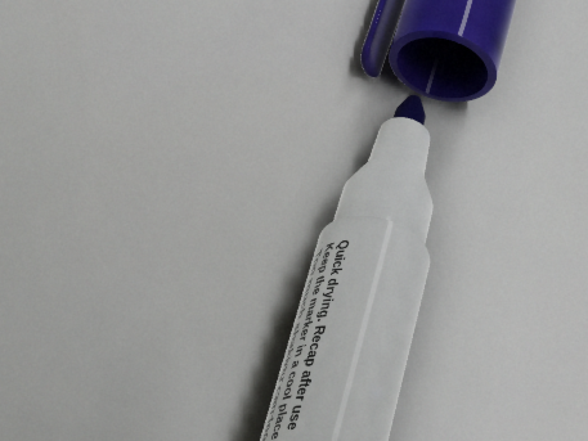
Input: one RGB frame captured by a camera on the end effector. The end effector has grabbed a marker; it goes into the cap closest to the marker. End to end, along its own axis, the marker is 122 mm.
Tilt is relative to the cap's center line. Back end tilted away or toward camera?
toward
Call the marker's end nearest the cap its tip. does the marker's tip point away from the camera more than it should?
yes
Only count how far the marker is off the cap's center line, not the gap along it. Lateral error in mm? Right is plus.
-2.6 mm
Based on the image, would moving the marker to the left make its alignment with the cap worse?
Yes
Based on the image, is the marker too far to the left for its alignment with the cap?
Yes
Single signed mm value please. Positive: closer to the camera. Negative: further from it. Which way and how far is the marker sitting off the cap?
-2.5
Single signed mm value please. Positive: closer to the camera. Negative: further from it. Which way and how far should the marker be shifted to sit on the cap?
2.5
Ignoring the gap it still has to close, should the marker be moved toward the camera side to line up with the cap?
Yes
